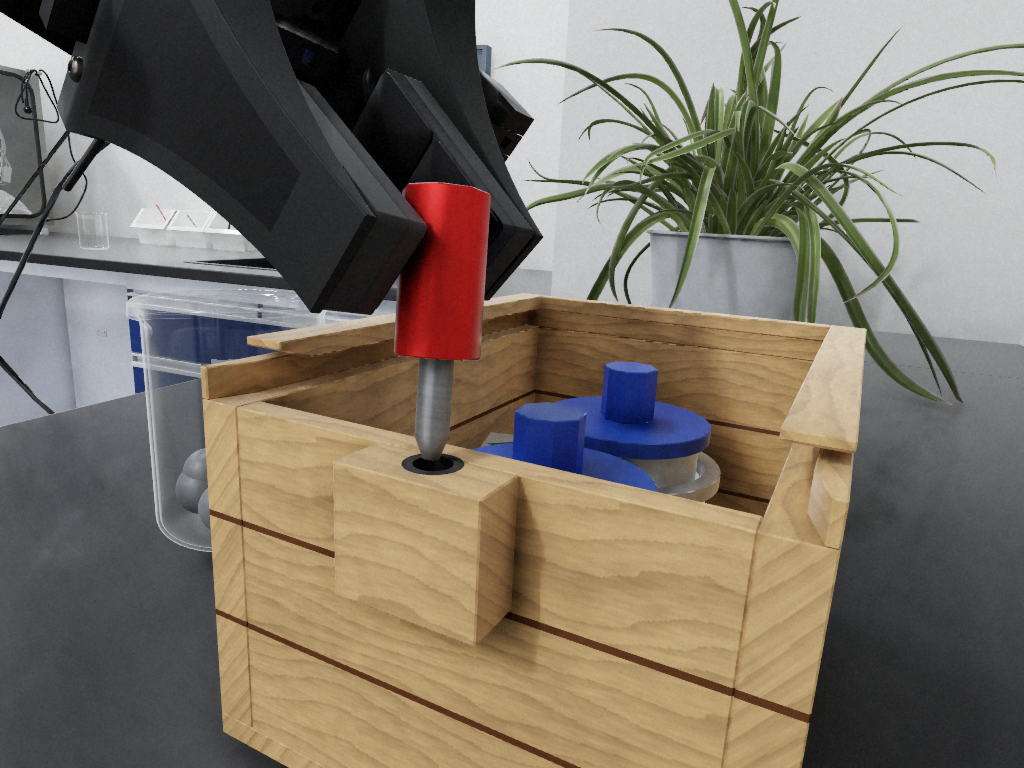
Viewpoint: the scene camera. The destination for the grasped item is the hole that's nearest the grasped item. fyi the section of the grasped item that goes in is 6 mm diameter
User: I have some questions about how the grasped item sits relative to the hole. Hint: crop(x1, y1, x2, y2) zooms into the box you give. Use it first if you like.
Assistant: crop(330, 290, 560, 520)
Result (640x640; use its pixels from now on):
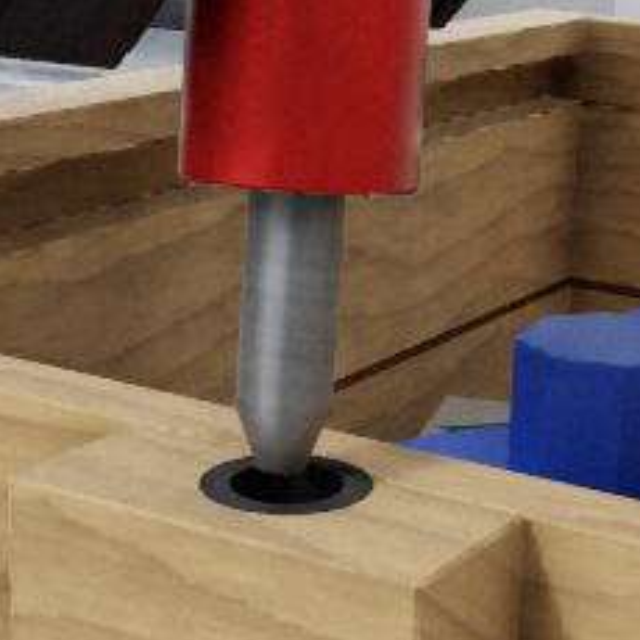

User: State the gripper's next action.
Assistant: Swing the grasped item's top 2.1 degrees left and 8.2 degrees to the near side, pivoting on its leading end. Then slide it straight in.
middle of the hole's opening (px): (286, 483)
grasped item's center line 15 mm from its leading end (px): (294, 233)
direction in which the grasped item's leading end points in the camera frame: [-0.07, 0.99, 0.09]

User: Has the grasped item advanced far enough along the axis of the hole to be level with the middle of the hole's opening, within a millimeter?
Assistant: yes
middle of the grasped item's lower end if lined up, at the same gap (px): (287, 469)
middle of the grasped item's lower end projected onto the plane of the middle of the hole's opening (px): (279, 485)
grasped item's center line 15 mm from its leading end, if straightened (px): (284, 239)
